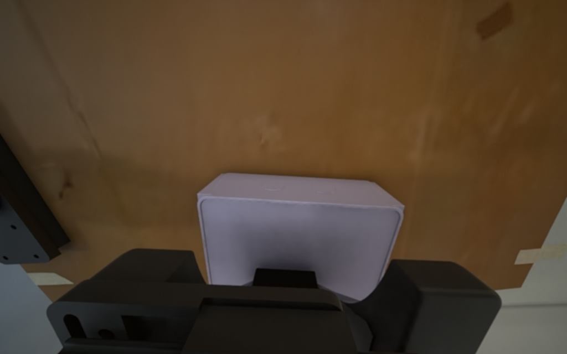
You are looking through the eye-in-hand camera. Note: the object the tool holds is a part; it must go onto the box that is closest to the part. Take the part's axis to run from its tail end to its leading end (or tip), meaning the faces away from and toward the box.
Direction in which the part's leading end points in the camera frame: [0.03, -0.22, 0.97]
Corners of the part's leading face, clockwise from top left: (255, 266), (315, 270), (313, 294), (256, 291)
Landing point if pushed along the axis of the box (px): (285, 277)
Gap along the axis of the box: 3.5 mm
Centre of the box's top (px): (293, 272)
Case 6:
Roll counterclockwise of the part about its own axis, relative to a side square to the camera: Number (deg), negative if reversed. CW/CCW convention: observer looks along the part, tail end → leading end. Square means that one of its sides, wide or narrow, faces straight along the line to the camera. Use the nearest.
-1
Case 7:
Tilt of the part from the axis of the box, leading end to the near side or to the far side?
Far side
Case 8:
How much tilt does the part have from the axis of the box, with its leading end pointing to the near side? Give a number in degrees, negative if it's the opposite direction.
-7
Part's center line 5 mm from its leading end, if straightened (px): (284, 286)
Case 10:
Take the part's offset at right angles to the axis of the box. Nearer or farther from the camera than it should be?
farther
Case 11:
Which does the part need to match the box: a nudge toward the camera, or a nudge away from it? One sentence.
It needs a nudge toward the camera.
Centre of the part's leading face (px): (284, 281)
